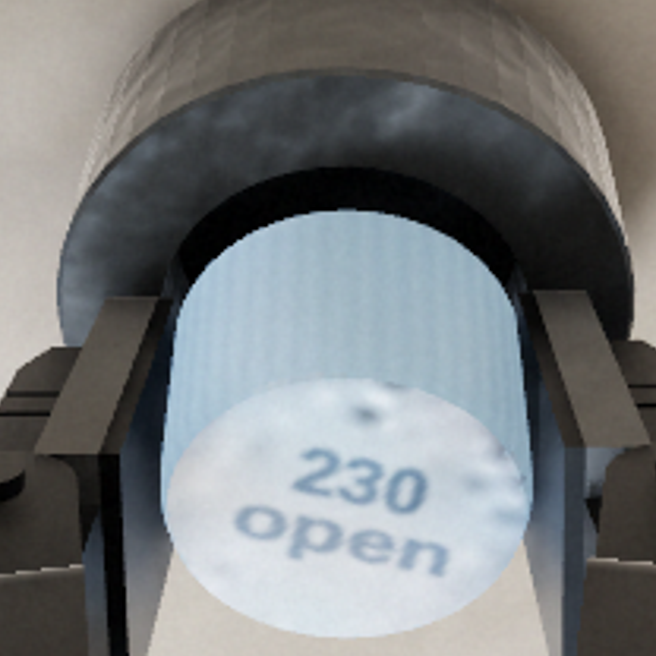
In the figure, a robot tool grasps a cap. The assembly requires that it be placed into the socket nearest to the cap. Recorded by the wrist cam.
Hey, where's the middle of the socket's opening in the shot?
[345, 319]
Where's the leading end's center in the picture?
[347, 345]
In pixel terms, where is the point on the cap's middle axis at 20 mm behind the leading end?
[346, 496]
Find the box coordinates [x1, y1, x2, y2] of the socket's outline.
[160, 166, 529, 456]
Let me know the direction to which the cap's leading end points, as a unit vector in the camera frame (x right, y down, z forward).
[0.00, -0.50, 0.87]
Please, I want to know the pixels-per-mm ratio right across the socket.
10.1
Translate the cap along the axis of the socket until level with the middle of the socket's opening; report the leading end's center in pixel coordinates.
[347, 337]
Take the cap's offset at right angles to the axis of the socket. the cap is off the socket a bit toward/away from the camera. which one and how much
away, 2 mm
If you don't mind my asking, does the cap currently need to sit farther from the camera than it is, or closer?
closer
